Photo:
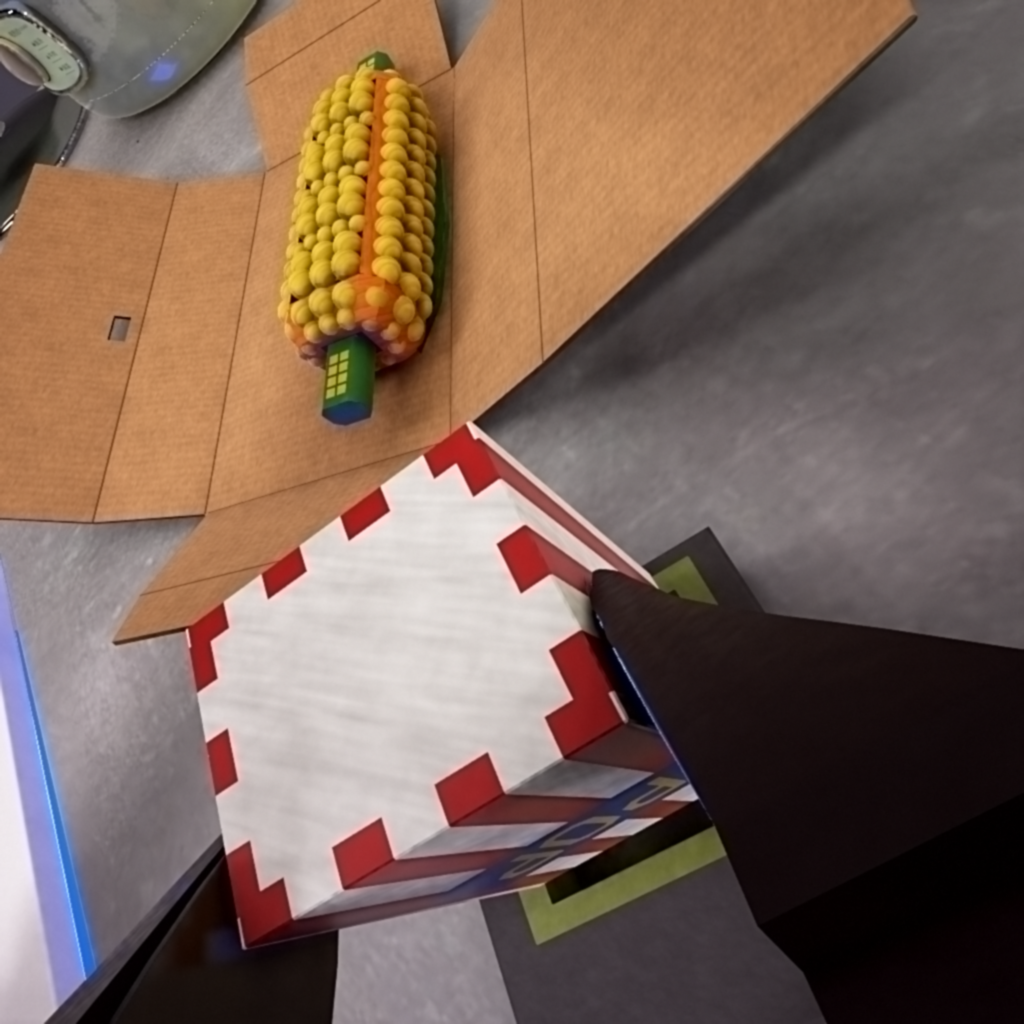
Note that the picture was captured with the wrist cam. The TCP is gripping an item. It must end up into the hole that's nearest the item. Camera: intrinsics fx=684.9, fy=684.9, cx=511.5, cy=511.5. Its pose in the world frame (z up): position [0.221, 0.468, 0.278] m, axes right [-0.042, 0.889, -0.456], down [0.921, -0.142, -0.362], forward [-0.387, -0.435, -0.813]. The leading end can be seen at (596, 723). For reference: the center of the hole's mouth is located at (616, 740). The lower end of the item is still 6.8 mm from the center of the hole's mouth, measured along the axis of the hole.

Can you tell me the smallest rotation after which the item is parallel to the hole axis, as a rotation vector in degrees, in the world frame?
[1, -1, 0]
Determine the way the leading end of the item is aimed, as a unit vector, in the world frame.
[-0.03, -0.02, -1.00]
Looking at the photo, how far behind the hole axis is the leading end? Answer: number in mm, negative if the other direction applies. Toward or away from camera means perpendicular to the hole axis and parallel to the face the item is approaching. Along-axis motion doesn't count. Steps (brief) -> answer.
Leading end at (596, 723), hole at (616, 740)
Gap along the axis ≈ 6.8 mm
Pushed straight in, it lands at (605, 726)
Its miss has a component of 13.9 px away from the viewer
Scale that way ≈ 3.53 px/mm
Offset = 13.9 / 3.53 = 3.9 mm
Answer: +3.9
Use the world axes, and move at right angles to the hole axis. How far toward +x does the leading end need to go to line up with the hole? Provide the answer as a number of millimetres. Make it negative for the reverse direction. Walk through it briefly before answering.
Move toward the bottom of the picture ≈ 2.7 mm, along [0.97, -0.26, 0.00]
Move away from the viewer ≈ -3.9 mm, along [-0.26, -0.97, 0.00]
x: 2.7 × 0.97 + -3.9 × -0.26 = 3.6 mm
Answer: +3.6
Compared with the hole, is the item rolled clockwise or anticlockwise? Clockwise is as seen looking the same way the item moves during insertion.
Anticlockwise
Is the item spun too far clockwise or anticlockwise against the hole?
anticlockwise
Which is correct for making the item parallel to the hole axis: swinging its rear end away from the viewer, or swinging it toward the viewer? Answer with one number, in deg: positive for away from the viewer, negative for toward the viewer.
+1
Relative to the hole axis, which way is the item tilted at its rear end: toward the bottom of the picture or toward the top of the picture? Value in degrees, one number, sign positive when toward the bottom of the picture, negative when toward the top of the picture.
+1
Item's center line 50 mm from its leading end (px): (514, 703)
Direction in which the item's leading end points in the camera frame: [0.44, 0.34, 0.83]
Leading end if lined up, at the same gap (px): (607, 737)
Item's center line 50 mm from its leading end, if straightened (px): (510, 696)
